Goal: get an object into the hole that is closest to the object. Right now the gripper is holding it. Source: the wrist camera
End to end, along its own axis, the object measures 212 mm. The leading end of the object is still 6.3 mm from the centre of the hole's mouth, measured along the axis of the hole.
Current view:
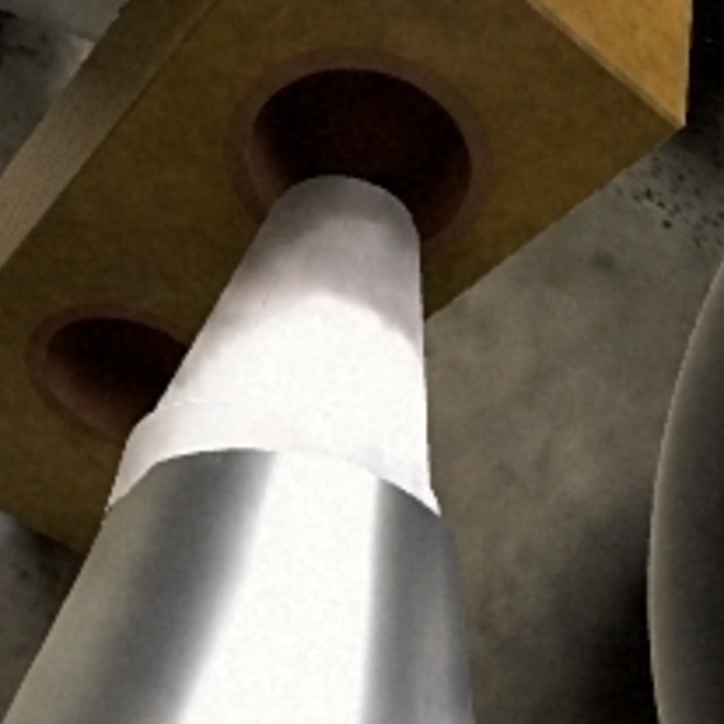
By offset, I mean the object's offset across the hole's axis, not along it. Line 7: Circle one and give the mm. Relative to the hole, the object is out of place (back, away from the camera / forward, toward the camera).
Back, away from the camera, 2 mm

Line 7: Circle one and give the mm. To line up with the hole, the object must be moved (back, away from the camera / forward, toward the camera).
Forward, toward the camera, 2 mm

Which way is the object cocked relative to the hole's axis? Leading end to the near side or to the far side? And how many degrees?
Near side, 7°

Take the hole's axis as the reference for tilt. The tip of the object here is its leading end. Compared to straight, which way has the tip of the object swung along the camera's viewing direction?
Toward the camera

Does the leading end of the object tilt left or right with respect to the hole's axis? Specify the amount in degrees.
Right, 1°
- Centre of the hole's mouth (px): (357, 167)
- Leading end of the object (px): (346, 216)
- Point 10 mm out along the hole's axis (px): (345, 226)
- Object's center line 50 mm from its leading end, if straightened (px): (276, 557)
